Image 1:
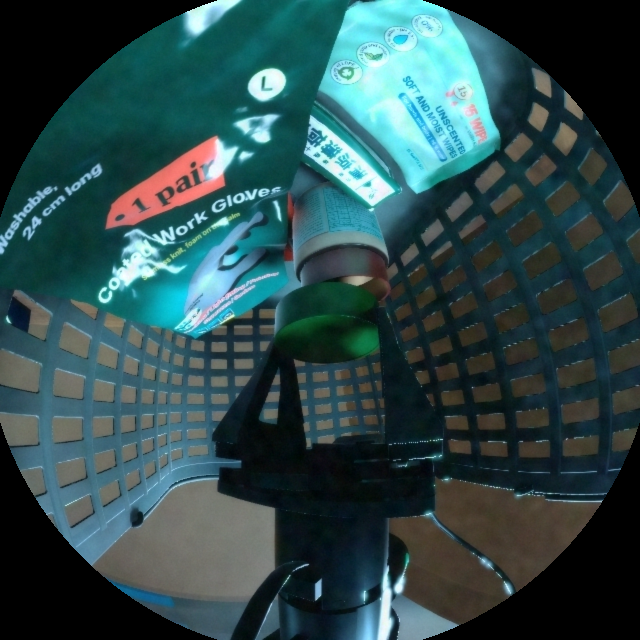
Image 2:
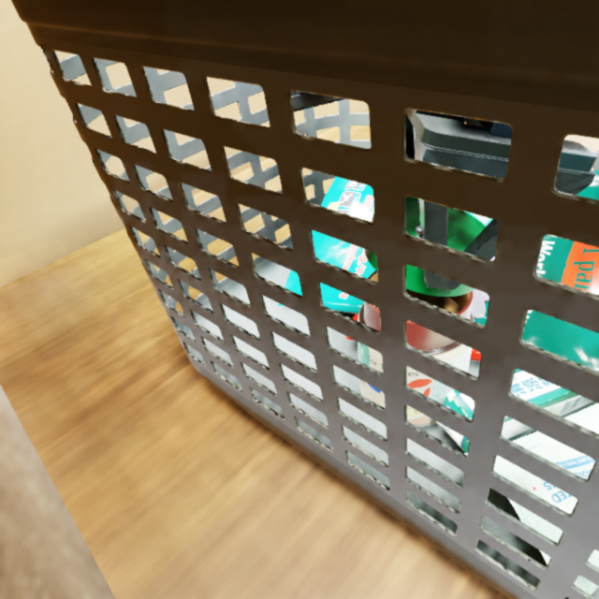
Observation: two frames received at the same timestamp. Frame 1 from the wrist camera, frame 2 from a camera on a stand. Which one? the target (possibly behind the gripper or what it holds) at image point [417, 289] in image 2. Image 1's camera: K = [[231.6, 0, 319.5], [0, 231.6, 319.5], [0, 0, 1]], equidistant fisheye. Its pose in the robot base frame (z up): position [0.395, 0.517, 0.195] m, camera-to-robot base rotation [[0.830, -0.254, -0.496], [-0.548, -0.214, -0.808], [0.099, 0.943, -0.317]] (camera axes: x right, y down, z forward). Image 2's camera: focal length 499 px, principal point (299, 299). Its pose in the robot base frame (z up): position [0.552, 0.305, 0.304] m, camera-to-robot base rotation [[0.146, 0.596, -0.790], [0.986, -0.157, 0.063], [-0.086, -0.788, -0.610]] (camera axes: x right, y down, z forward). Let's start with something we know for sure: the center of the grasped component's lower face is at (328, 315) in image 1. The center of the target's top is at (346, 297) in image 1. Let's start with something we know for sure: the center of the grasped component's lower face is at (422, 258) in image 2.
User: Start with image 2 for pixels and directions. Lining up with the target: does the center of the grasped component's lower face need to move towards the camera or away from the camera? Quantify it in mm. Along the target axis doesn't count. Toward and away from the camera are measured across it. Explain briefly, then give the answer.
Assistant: Image 2: leading end at (422, 258), target at (417, 289)
Image 1: leading end at (328, 315), target at (346, 297)
Let g be the gap along the axis, d the offset away from image 2's camera, and s the offset to the right in image 2
s ≈ 1.8 mm
In image 2 it looks 17.5 mm out along the axis: 0.8 g + 0.6 d = 17.5
In image 1 it looks -13.8 mm across the axis (right is positive): -1.0 d - 0.04 s = -13.8
Solving: g = 11.6 mm, d = 13.7 mm
Answer: 13.7 mm towards
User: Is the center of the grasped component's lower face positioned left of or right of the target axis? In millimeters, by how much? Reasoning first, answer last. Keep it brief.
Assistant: Leading end at (422, 258), target at (417, 289)
Gap along the axis ≈ 11.6 mm
Pushed straight on, it lands at (421, 275)
Its miss has a component of 3.3 px right
Scale that way ≈ 1.82 px/mm
Offset = 3.3 / 1.82 = 1.8 mm
Answer: 1.8 mm right
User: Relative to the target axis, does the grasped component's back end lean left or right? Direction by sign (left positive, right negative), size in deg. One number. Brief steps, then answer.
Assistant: Leading end at (422, 258)
10 mm back along its center line: (428, 243)
If it were straight, that would be at (424, 243)
The difference has a component of 4.3 px right
At about 1.87 px/mm, that's 4.3 / 1.87 = 2.3 mm
Its back end leans asin(2.3 / 10) = 13° that way, so its leading end points left
Answer: -13
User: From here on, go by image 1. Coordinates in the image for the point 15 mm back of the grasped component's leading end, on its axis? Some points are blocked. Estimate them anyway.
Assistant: (329, 336)
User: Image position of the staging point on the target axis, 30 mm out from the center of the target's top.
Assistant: (353, 341)
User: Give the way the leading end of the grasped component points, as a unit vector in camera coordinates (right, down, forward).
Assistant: [-0.03, -0.86, 0.52]
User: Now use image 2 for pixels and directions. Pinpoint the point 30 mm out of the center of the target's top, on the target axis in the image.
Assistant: (420, 243)
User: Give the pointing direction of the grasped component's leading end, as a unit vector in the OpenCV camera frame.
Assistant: [-0.14, 0.76, 0.63]
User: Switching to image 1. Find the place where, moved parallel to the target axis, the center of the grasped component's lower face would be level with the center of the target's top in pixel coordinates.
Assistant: (326, 299)
